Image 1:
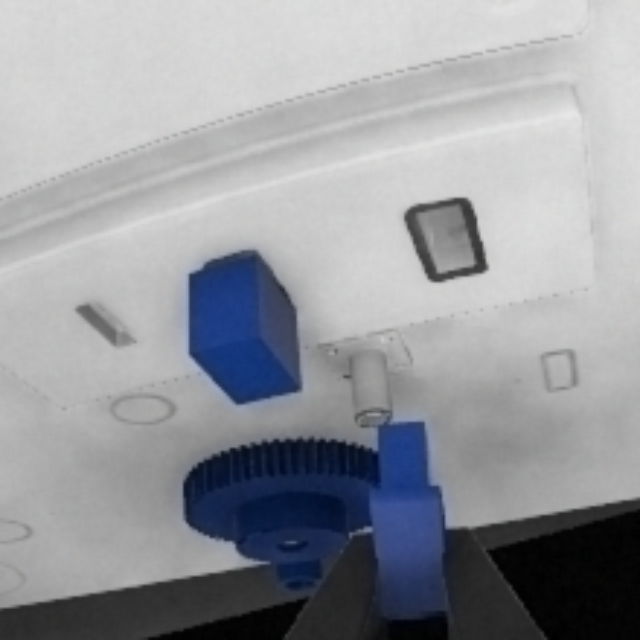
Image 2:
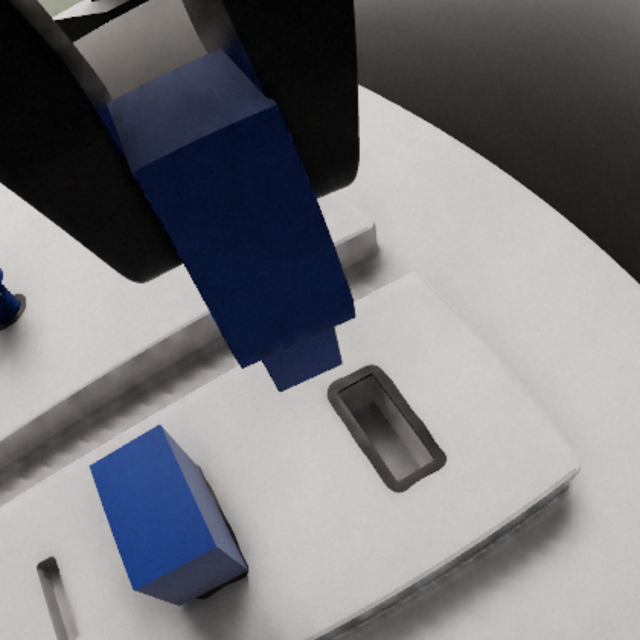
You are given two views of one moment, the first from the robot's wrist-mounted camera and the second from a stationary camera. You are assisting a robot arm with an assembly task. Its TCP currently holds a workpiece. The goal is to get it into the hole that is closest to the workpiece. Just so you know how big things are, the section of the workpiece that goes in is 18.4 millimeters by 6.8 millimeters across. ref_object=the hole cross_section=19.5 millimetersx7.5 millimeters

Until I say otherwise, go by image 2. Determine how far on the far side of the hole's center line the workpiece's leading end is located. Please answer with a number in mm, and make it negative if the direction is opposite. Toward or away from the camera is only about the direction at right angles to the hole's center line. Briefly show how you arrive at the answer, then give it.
Image 2: leading end at (275, 306), hole at (384, 424)
Image 1: leading end at (405, 440), hole at (448, 242)
Let g be the gap along the axis, d the offset away from image 2's camera, and s the offset to the right in image 2
s ≈ -11.3 mm
In image 2 it looks 12.4 mm out along the axis: 0.45 g + 0.88 d + 0.13 s = 12.4
In image 1 it looks 28.2 mm out along the axis: 0.81 g - 0.56 d + 0.19 s = 28.2
Solving: g = 35.7 mm, d = -2.5 mm
Answer: -2.5

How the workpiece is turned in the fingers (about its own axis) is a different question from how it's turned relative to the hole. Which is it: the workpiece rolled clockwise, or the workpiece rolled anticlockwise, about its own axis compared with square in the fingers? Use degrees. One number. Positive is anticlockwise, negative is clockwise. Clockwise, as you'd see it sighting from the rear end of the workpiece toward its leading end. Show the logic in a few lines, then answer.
Across its leading end, its midline runs from (246, 320) to (305, 293)
Square in the fingers, that would run from (246, 319) to (305, 293)
So it's rolled about 1° anticlockwise
Answer: 1

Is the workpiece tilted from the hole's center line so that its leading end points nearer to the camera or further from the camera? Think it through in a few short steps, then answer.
If it were straight, the workpiece would be seen about 42° from end-on
It's seen about 34° from end-on
Its rear end leans 42 - 34 = 8° nearer to the camera, so its leading end points further from the camera
Answer: further

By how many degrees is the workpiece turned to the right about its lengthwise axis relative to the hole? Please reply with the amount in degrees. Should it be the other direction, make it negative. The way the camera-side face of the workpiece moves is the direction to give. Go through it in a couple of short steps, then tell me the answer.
Across its leading end, its midline runs from (246, 320) to (305, 293)
Matched to the hole, that would run from (248, 323) to (303, 290)
So it's rolled about 8° to the left
Answer: -8

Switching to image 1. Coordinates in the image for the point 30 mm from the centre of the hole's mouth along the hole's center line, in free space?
(475, 397)

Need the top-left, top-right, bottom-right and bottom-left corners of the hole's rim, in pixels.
(414, 213), (460, 203), (478, 268), (437, 277)

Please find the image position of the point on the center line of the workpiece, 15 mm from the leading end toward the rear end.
(411, 538)

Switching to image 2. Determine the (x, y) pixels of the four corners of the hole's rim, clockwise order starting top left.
(335, 392), (372, 371), (436, 459), (397, 482)

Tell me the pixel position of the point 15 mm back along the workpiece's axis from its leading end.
(234, 211)

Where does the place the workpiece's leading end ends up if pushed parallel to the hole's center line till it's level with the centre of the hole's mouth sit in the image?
(319, 447)

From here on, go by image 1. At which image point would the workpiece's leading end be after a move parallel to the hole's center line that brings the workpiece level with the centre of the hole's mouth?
(380, 249)

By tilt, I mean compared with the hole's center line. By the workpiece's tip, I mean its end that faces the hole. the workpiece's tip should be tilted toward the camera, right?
no

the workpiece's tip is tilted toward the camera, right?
yes
